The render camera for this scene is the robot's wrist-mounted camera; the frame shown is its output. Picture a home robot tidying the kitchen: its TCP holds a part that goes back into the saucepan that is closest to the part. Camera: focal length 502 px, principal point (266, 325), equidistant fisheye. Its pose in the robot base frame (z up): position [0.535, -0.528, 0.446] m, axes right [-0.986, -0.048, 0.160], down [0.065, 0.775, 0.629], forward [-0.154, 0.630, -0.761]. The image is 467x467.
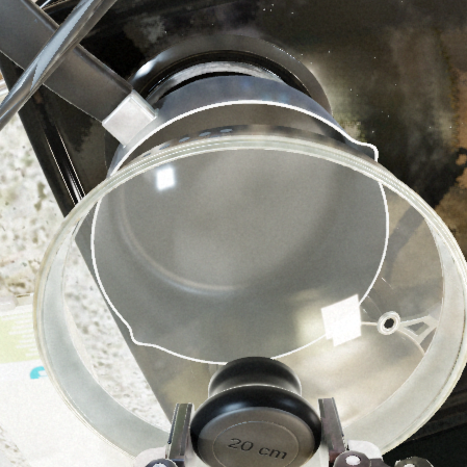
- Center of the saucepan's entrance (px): (244, 252)
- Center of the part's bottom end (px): (253, 320)
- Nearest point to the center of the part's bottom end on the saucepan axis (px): (267, 344)
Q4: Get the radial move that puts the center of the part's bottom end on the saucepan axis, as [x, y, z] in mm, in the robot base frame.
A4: [-7.9, 16.9, 0.0]
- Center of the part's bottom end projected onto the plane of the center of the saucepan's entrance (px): (233, 230)
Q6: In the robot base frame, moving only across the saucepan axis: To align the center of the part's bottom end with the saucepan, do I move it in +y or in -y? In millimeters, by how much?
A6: +y, 16.9 mm
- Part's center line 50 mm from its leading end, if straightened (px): (269, 393)
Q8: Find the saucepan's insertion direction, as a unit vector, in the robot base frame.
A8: [0.00, 0.00, -1.00]
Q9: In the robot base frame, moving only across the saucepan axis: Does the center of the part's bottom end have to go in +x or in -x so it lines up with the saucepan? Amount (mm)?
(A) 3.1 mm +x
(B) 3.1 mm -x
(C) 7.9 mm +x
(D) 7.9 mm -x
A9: D
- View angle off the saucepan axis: 32 deg
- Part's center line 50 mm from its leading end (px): (254, 390)
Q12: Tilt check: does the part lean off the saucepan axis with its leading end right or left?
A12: Right
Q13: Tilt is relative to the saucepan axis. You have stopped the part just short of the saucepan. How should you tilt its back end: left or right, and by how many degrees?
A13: Right, 7°
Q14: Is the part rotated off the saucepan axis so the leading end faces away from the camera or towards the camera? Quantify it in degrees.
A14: Away, 4 deg
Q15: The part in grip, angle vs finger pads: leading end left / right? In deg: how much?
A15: 0 deg
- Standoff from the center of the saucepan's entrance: 94.0 mm
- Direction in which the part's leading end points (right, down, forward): [-0.03, -0.60, 0.80]
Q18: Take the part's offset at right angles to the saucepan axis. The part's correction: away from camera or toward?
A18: Away from the camera.
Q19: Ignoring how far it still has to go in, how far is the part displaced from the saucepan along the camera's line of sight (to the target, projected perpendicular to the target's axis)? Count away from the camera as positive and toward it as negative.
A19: -18.2 mm
